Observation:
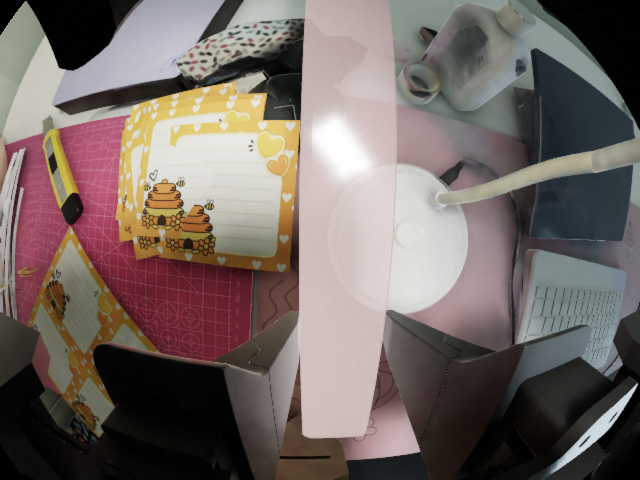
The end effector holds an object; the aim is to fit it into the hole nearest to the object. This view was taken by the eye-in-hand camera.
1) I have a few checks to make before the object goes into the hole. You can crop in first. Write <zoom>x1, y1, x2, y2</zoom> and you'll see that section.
<zoom>180, 160, 500, 480</zoom>
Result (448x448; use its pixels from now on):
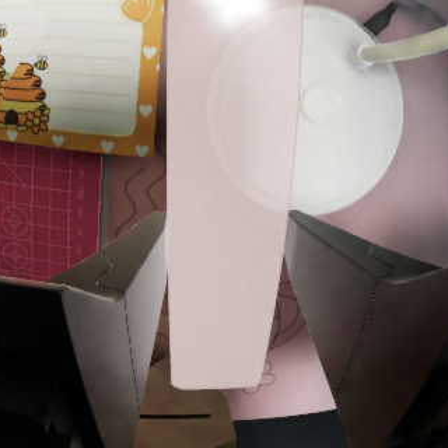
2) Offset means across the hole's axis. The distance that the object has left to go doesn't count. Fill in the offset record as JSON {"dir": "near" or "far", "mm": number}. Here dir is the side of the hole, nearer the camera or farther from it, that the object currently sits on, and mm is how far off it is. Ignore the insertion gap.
{"dir": "near", "mm": 6.8}
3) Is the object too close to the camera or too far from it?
Too close
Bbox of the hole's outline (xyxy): [130, 413, 210, 418]
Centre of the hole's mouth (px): (170, 416)
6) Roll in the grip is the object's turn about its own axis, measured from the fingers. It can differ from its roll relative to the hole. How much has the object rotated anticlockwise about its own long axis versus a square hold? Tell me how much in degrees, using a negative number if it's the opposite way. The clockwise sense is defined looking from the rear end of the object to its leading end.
0
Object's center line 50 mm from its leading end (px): (223, 297)
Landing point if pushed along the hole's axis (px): (213, 427)
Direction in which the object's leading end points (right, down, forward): [-0.02, 0.98, 0.19]
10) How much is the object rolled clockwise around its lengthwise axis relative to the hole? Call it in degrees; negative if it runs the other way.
+2
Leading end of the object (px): (215, 387)
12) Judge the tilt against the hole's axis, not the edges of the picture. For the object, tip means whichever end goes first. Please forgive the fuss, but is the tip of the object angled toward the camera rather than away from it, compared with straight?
No
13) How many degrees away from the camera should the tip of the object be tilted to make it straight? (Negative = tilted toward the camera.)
-12°
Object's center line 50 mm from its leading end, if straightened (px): (219, 281)
